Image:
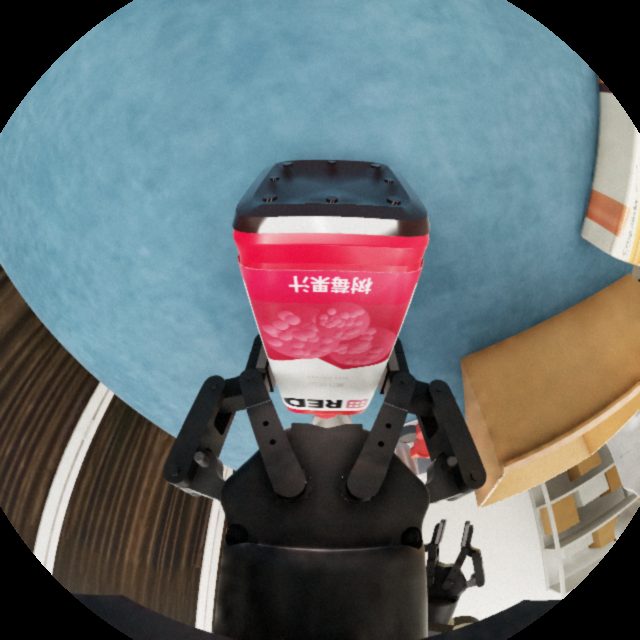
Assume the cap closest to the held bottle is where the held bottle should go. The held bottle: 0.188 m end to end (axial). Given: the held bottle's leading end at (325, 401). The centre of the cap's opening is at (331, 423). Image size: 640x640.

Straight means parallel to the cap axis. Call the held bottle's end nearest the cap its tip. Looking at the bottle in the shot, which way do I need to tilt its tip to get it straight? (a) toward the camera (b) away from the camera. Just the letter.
a
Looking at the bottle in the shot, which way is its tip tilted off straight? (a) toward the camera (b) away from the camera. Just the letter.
b
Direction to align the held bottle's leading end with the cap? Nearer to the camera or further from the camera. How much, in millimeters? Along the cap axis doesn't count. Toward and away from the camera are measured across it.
Nearer, 11.9 mm
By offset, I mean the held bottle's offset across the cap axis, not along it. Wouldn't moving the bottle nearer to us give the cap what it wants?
Yes
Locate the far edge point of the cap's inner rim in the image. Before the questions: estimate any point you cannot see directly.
(332, 407)
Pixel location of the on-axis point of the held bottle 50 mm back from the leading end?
(326, 376)
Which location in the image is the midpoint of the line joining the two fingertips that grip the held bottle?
(327, 337)
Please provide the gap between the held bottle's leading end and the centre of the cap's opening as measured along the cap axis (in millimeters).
20.0 mm
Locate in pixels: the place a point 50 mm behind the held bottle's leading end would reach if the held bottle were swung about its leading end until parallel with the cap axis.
(326, 365)
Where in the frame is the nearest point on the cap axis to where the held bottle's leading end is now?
(332, 413)
